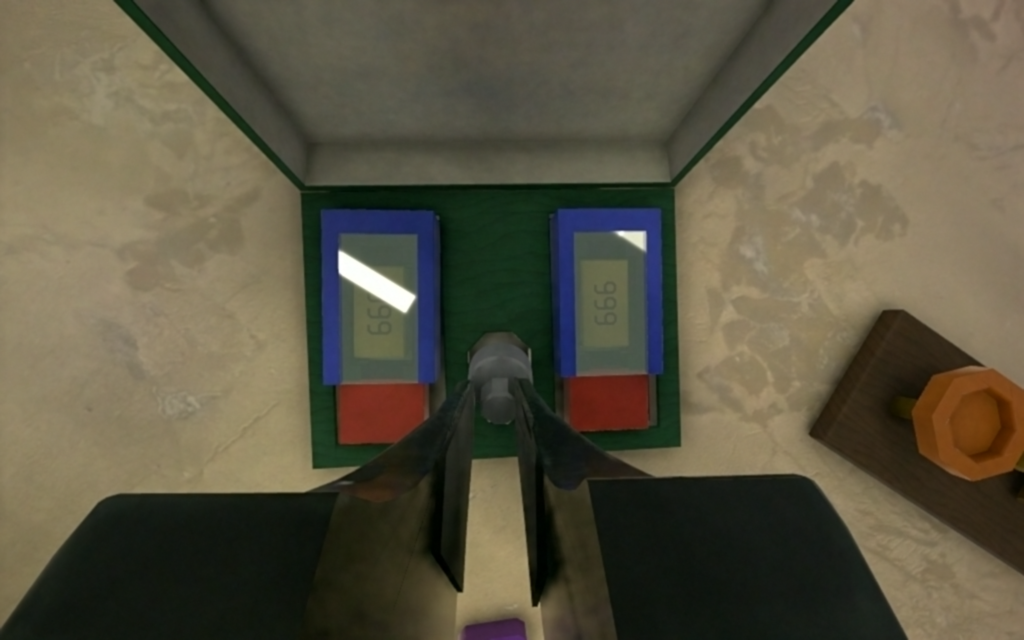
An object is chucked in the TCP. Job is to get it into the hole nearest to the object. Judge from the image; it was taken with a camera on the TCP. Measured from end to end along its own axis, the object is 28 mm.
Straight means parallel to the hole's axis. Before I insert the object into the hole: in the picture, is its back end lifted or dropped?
Dropped

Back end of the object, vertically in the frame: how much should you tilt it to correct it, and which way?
24°, up

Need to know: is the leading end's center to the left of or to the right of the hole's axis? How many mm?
Left, 0.3 mm

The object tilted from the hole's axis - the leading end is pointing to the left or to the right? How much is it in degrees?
Right, 3°
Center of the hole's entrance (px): [499, 363]
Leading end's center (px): [500, 368]
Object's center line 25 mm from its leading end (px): [499, 405]
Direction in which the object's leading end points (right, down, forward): [-0.02, -0.42, 0.91]

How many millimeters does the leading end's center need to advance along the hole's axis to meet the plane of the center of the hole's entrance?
Can't tell exactly when looking along the axis: roughly 5 to 24 mm. A side view would settle it.
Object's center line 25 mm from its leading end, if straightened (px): [503, 378]
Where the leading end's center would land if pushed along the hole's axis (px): [499, 364]
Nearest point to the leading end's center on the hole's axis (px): [501, 368]
